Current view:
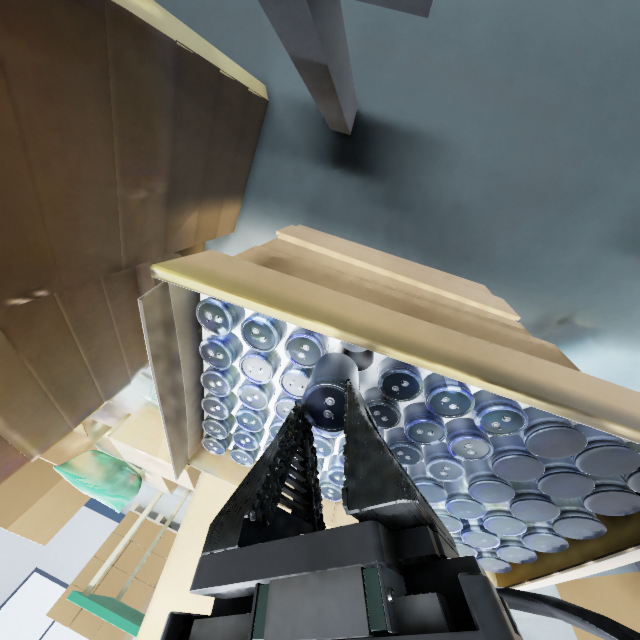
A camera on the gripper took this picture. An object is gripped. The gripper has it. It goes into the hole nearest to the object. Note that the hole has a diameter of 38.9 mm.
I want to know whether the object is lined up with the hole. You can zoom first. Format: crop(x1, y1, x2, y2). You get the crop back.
crop(280, 310, 430, 460)
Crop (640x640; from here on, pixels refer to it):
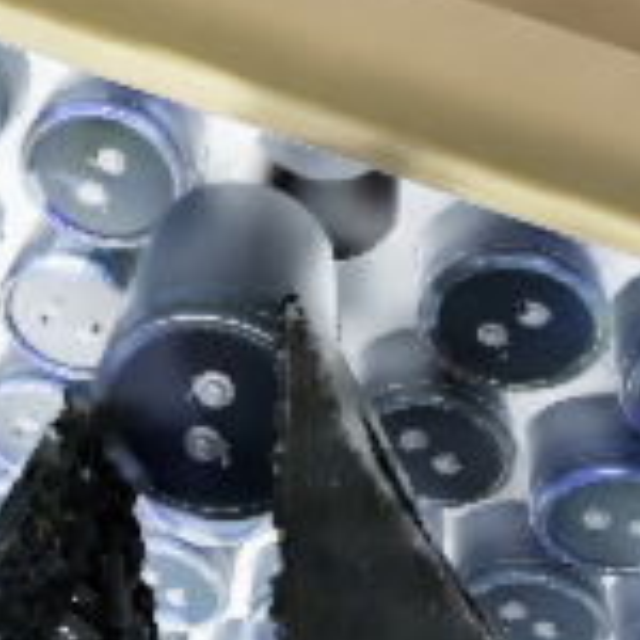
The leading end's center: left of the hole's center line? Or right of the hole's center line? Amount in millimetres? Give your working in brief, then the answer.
Leading end at (239, 265), hole at (314, 196)
Gap along the axis ≈ 27.4 mm
Pushed straight in, it lands at (257, 186)
Its miss has a component of 57.9 px left
Scale that way ≈ 4.41 px/mm
Offset = 57.9 / 4.41 = 13.1 mm
Answer: 13.1 mm left
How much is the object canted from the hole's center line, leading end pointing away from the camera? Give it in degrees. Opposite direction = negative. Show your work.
Leading end at (239, 265)
50 mm back along its center line: (208, 421)
If it were straight, that would be at (192, 473)
The difference has a component of 47.6 px towards the camera
At about 4.31 px/mm, that's 47.6 / 4.31 = 11.0 mm
Its tail end leans asin(11.0 / 50) = 13° that way, so its leading end points away from the camera
Answer: 13
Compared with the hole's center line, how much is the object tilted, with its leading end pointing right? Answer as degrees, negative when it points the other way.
-1
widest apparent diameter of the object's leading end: 188 px
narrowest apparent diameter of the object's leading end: 166 px
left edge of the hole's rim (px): (228, 179)
